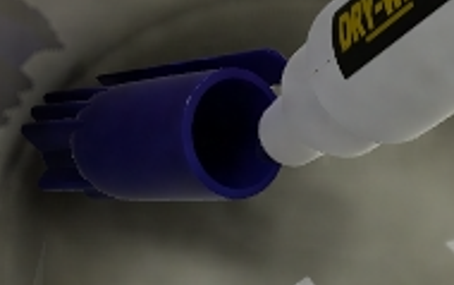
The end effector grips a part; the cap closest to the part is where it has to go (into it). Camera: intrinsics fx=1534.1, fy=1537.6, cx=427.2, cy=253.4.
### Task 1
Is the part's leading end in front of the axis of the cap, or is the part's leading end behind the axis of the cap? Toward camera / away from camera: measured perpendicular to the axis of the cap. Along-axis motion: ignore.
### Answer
In front

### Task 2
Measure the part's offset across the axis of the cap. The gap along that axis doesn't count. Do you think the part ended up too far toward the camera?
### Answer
Yes

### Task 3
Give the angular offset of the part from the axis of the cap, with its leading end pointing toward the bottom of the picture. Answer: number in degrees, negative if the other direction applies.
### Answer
16

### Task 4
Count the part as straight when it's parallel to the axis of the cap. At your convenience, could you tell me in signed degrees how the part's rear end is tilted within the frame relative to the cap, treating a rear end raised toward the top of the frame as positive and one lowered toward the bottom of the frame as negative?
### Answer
+16°

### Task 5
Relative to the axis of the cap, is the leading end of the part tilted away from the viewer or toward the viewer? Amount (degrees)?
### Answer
Away, 13°

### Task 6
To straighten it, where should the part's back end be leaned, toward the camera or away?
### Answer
It should be leaned away from the camera.

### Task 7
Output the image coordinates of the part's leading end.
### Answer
[262, 154]

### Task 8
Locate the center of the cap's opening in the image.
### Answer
[237, 133]

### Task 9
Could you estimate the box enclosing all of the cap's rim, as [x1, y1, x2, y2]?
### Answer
[191, 78, 280, 189]

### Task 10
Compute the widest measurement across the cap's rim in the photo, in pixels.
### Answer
112 px

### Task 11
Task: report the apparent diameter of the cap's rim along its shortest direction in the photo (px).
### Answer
88 px

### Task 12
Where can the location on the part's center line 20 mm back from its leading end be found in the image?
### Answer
[339, 96]

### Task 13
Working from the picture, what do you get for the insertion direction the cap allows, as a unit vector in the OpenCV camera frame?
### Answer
[-0.70, -0.01, 0.72]

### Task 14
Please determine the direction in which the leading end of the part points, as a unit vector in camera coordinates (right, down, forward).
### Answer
[-0.48, 0.24, 0.85]

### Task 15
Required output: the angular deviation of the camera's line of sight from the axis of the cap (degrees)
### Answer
37°

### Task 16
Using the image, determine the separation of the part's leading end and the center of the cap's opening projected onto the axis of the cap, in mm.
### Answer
11.5 mm

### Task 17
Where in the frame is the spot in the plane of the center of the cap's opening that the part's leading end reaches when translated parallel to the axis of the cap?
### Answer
[201, 158]
